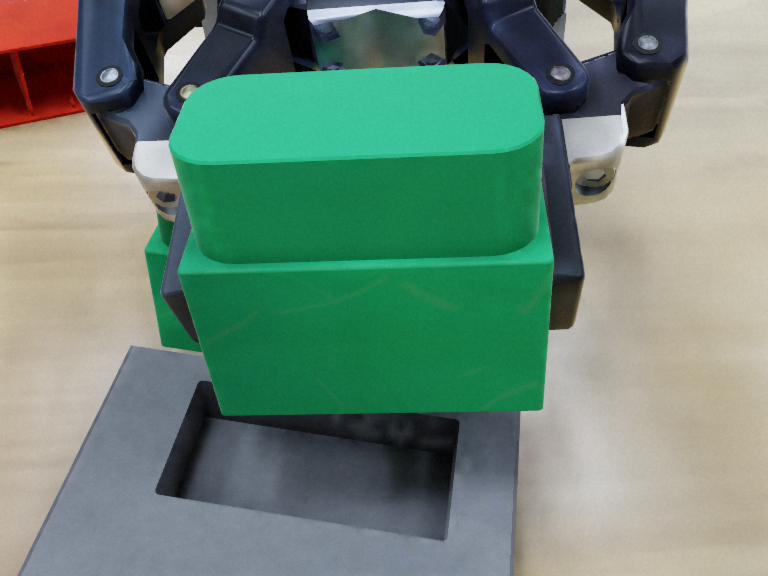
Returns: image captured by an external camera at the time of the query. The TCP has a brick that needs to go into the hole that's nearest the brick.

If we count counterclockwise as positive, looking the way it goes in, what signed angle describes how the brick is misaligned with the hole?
6°

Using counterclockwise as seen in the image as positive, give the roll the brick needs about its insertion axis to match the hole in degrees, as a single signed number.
-6

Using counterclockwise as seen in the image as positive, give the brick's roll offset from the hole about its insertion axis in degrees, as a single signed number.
6

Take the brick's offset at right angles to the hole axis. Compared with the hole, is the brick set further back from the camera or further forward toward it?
Further back

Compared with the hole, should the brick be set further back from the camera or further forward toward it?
Further forward

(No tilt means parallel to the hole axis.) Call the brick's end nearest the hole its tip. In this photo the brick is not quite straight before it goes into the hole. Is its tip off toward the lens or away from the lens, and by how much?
Toward the lens, 2°

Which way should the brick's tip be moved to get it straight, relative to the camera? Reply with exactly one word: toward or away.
away

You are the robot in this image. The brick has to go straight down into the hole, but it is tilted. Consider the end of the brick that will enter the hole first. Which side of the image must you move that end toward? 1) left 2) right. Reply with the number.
1

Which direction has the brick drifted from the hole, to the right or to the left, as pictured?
It has drifted to the right.

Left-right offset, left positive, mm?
-14.1 mm

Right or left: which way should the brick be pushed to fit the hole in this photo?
It should be pushed to the left.
